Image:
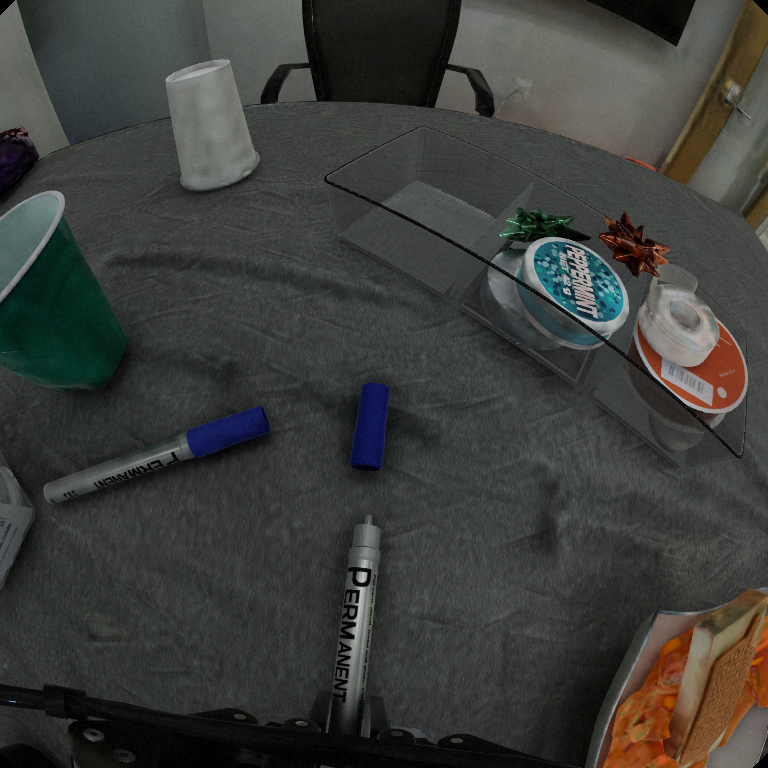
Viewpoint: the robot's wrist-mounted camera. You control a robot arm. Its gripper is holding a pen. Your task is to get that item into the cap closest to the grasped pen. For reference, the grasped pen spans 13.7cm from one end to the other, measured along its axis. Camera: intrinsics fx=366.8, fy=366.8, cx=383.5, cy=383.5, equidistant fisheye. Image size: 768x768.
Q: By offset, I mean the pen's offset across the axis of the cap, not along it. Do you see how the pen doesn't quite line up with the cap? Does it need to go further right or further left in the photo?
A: It needs to go further left.
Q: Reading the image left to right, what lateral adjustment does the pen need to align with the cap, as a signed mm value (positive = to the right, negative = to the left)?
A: -5 mm
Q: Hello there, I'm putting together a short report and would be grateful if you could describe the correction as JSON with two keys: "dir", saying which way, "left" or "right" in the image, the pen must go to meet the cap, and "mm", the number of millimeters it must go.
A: {"dir": "left", "mm": 5}
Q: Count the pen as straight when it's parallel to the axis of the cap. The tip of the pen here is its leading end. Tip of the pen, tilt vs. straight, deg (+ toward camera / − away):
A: -16°
